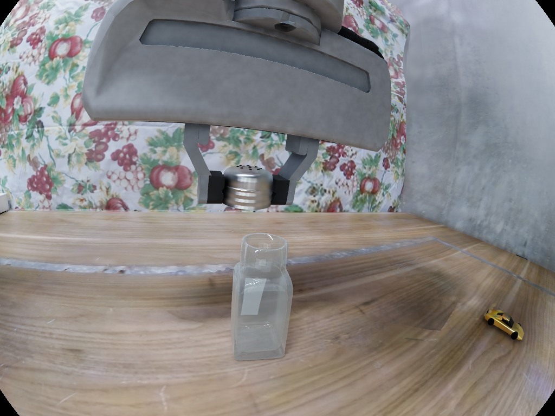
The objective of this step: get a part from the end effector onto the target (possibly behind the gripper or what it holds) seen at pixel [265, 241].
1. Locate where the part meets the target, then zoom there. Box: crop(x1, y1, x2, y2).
crop(150, 130, 320, 300)
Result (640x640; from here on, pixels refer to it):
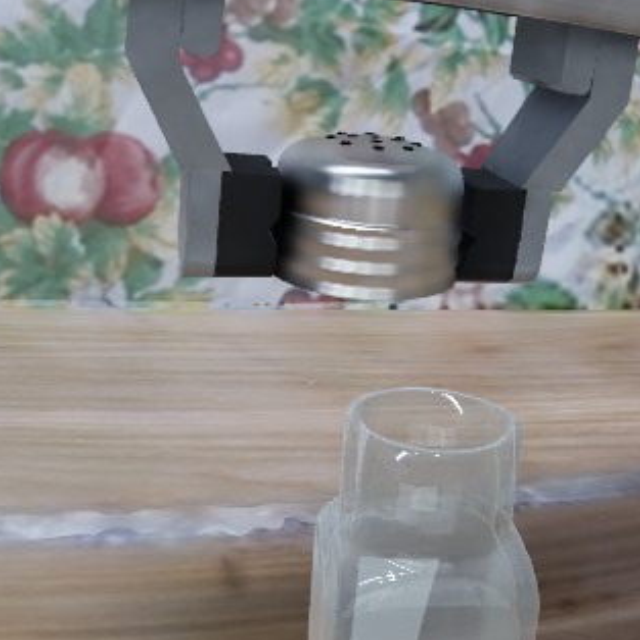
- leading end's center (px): [360, 267]
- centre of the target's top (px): [434, 418]
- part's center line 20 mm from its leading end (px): [372, 151]
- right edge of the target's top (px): [523, 425]
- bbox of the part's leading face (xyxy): [264, 241, 456, 300]
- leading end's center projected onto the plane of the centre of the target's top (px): [351, 395]
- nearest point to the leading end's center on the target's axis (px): [447, 285]
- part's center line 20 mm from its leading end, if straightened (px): [370, 150]
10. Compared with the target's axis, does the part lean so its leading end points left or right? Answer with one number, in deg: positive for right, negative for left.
-1
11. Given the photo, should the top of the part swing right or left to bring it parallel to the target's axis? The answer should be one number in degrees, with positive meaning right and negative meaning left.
-1
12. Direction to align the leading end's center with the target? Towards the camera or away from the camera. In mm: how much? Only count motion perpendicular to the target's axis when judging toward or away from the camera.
towards, 7.8 mm
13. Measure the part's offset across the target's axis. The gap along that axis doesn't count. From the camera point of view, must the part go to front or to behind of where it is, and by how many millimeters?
To front, 7.8 mm
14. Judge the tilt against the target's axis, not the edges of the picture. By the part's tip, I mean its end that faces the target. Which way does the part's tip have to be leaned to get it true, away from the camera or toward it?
Toward
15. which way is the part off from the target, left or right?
left
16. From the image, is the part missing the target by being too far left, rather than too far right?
Yes
